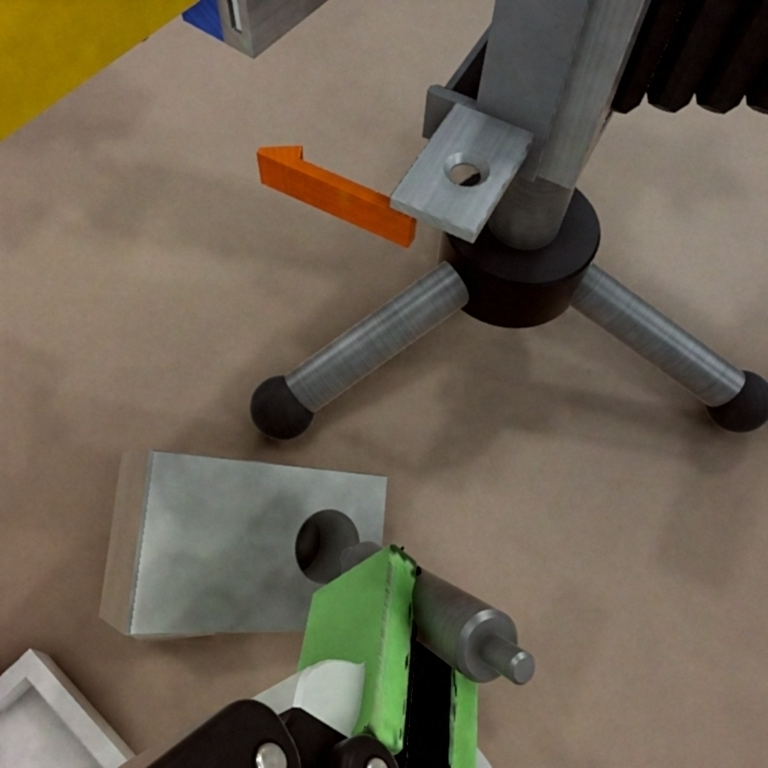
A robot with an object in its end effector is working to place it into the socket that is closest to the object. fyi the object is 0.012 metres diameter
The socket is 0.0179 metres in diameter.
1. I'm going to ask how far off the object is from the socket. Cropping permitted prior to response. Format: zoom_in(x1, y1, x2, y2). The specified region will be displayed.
zoom_in(240, 420, 490, 670)
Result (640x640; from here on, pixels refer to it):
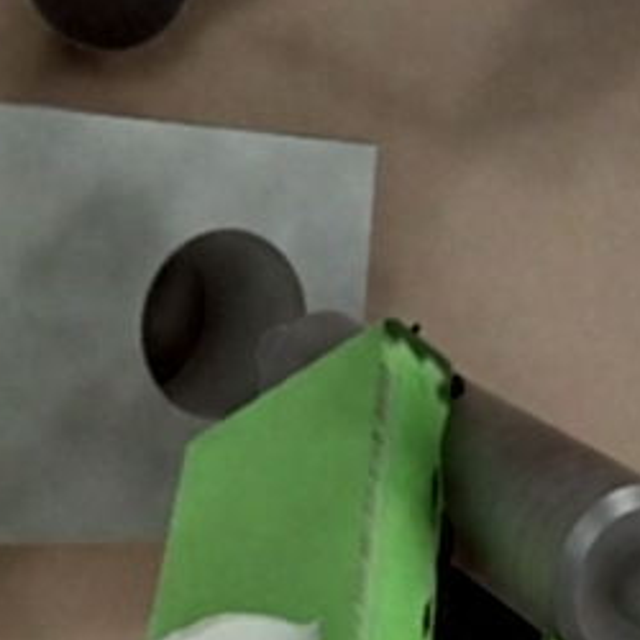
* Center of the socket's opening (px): x=225, y=323
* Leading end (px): x=279, y=350
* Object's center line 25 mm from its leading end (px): x=398, y=427
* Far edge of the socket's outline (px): x=305, y=337
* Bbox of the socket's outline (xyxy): [140, 228, 306, 421]
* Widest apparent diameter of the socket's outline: 194 px
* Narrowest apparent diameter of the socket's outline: 165 px
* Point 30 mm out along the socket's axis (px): x=402, y=351
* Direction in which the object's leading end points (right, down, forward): [-0.42, -0.03, 0.90]
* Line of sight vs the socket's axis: 29°
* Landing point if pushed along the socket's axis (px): x=243, y=344

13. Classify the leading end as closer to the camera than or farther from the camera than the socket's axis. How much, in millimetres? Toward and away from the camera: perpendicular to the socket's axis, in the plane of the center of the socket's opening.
2.3 mm farther

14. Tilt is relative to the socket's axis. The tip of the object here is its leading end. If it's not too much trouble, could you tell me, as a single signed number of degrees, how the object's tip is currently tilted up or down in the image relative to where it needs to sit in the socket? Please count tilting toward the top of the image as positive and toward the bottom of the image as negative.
+10°

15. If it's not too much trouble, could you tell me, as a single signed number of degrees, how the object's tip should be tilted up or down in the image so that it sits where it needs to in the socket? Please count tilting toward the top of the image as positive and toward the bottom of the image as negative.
-10°

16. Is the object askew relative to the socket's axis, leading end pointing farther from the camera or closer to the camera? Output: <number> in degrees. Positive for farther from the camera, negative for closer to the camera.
+6

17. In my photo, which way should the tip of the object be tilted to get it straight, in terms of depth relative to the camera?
Toward the camera
